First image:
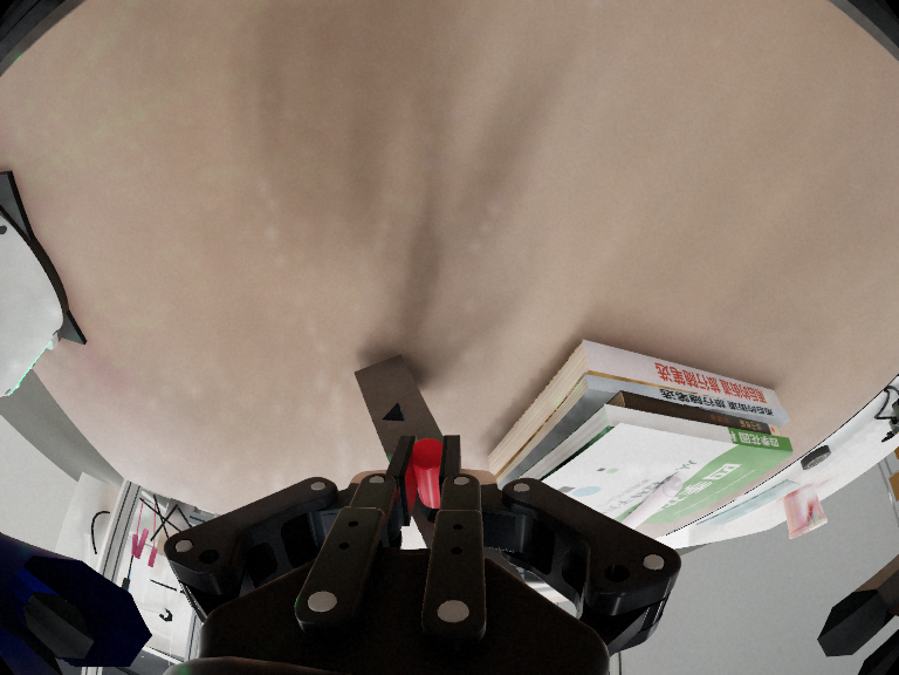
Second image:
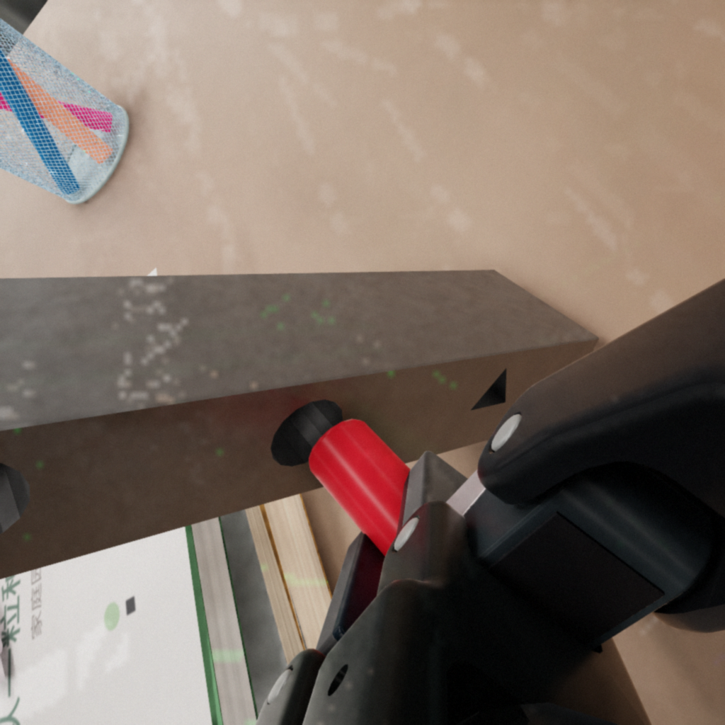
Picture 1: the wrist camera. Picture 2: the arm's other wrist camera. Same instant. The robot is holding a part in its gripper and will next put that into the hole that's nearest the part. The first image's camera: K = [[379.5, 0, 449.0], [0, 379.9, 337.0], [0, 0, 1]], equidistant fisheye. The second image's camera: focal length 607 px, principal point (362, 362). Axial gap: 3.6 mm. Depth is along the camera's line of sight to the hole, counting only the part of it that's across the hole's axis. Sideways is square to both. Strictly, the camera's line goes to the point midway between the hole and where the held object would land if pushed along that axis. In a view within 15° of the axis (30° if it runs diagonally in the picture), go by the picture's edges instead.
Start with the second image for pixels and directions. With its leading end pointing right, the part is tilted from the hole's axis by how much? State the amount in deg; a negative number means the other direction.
-1.4
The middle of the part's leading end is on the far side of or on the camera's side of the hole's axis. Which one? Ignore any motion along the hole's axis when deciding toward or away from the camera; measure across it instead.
far side
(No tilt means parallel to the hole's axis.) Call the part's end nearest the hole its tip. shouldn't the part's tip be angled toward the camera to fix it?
no
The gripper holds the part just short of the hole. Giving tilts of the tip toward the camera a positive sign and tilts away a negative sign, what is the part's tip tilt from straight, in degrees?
+6.2°
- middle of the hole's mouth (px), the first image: (439, 507)
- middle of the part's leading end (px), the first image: (435, 495)
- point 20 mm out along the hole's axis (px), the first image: (434, 493)
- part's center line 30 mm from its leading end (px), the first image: (430, 464)
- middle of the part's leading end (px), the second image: (335, 443)
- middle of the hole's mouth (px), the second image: (307, 433)
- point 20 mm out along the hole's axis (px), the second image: (362, 499)
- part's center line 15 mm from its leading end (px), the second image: (380, 493)
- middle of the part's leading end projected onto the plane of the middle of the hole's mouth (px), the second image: (326, 432)
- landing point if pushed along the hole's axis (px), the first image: (436, 498)
